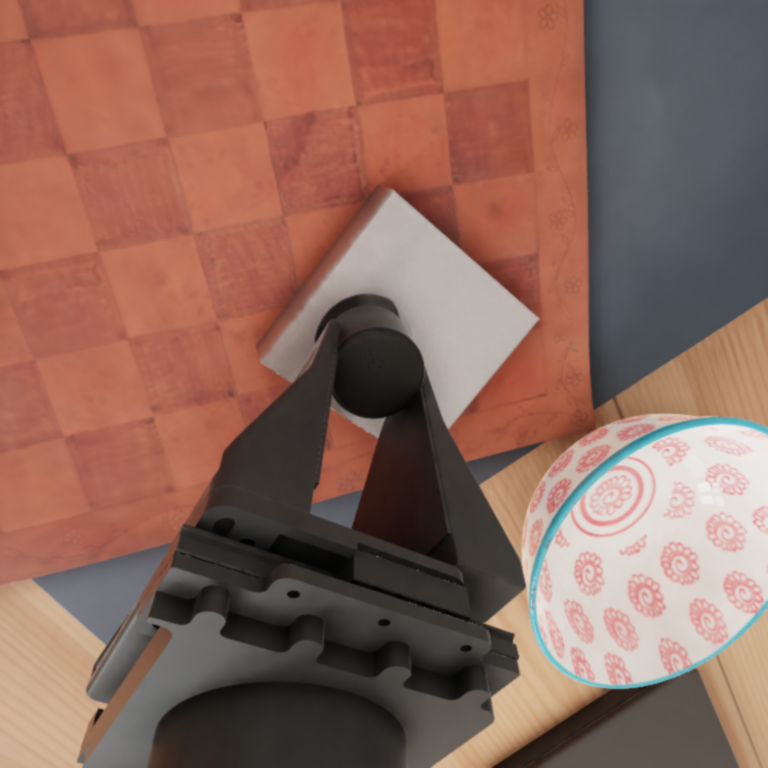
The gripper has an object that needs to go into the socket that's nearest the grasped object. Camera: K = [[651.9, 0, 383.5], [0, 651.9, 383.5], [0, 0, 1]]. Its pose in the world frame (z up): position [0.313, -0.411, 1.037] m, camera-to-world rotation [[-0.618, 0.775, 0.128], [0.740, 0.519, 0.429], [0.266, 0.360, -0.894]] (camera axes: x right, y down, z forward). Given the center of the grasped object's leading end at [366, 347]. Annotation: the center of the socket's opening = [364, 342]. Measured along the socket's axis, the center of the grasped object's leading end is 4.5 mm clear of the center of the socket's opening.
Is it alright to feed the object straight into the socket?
No. Tilt the object's tail end 6.6 degrees right and 2.1 degrees up in the image, pivoting on its leading end. Then push it straight in.
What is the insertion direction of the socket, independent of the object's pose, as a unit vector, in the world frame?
[0.00, 0.00, -1.00]
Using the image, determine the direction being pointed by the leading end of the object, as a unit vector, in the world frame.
[-0.10, 0.06, -0.99]
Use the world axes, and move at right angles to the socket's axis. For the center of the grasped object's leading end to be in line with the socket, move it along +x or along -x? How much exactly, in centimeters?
-x, 0.02 cm
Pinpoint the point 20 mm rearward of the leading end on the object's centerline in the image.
[375, 371]
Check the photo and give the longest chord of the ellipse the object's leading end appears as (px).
88 px
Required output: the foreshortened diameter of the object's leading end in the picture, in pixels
81 px
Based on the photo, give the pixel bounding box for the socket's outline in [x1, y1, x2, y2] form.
[314, 293, 411, 389]
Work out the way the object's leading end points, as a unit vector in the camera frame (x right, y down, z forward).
[-0.15, -0.40, 0.90]
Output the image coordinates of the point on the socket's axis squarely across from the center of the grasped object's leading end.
[367, 347]
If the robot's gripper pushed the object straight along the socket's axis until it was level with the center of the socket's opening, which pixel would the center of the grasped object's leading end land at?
[363, 343]
